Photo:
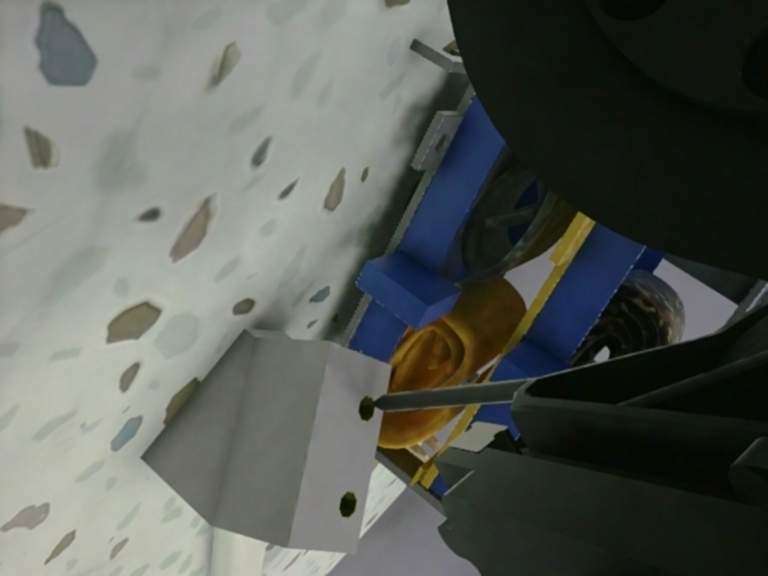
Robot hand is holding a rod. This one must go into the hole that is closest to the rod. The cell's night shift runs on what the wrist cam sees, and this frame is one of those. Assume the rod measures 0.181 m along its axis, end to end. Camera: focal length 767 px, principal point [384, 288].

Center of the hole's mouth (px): [366, 408]
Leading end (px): [374, 403]
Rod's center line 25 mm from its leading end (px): [415, 400]
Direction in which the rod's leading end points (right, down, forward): [-0.58, 0.17, 0.79]
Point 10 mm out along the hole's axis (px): [387, 411]
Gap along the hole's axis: 4 mm
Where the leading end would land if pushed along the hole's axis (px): [367, 403]

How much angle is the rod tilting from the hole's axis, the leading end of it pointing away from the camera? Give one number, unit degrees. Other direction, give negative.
+16

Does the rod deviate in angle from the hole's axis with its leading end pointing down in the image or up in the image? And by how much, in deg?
7° down

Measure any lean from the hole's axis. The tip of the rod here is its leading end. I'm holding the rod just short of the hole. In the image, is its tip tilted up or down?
Down
